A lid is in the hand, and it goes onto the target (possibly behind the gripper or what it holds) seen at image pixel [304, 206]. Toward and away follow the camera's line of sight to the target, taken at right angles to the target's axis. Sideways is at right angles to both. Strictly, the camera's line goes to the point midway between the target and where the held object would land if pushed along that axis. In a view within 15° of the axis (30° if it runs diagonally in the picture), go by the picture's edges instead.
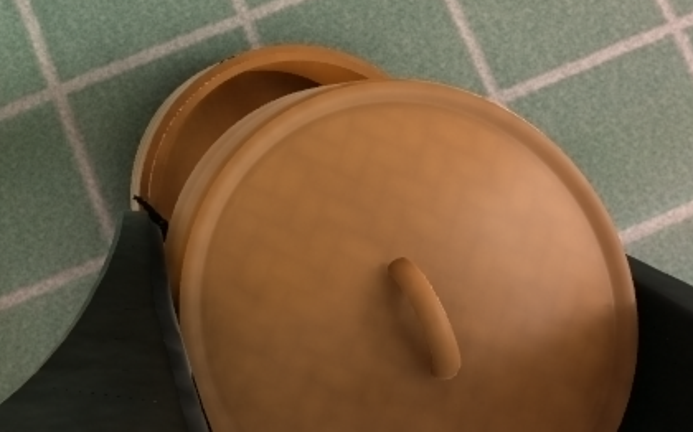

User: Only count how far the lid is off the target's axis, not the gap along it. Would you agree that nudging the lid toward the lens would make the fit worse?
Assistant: No

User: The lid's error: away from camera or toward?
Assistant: Away from the camera.

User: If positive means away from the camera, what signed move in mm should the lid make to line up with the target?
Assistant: -5 mm

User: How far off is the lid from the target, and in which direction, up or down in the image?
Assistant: 8 mm down

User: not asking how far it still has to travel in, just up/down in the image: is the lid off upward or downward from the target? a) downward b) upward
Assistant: a

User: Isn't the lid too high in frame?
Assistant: No
